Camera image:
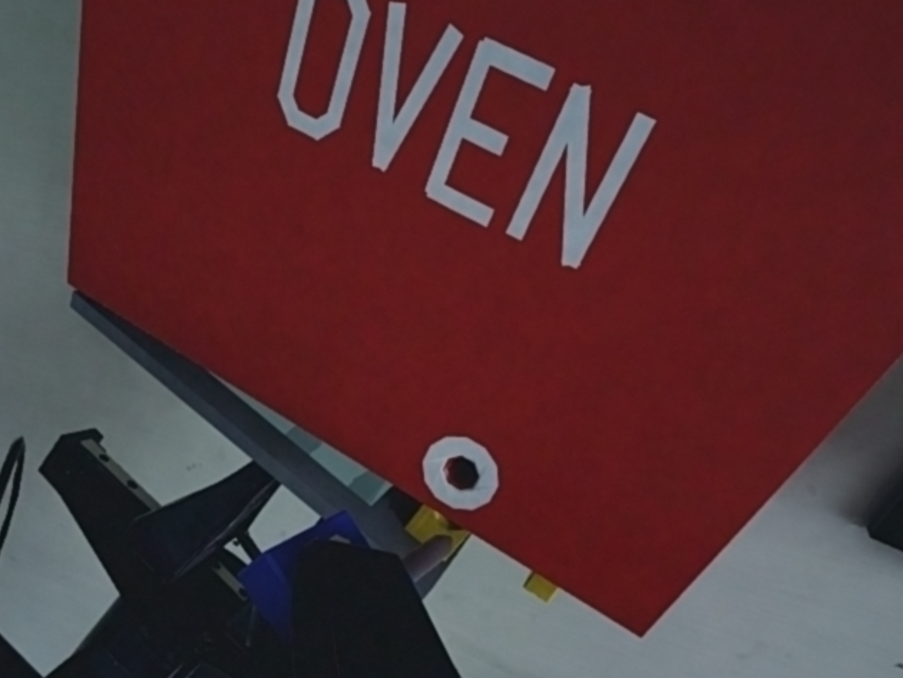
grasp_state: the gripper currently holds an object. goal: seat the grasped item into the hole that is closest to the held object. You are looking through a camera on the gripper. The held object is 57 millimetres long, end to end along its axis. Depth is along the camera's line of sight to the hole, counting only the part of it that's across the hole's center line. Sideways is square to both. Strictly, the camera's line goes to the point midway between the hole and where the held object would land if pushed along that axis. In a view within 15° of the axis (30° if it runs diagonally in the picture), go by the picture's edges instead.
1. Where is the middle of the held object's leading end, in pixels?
(449, 539)
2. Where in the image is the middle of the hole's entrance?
(459, 473)
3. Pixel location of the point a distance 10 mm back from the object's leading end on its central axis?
(429, 553)
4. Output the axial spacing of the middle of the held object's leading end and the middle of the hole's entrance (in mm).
13
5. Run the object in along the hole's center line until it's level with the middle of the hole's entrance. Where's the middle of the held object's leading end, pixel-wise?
(467, 516)
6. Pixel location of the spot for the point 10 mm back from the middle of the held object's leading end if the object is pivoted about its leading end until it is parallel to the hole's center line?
(434, 559)
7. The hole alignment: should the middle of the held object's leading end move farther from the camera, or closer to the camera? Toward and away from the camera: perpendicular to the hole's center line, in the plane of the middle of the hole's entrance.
Closer
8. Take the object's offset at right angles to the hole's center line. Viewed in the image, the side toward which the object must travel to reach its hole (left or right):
Left
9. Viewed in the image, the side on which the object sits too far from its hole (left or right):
Right
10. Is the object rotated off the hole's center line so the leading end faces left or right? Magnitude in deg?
9.2 degrees right
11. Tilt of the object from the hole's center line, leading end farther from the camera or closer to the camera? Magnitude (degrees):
2.2 degrees farther
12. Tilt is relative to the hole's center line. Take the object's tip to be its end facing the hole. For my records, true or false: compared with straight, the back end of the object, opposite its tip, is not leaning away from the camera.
True
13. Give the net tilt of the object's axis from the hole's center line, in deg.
9.5
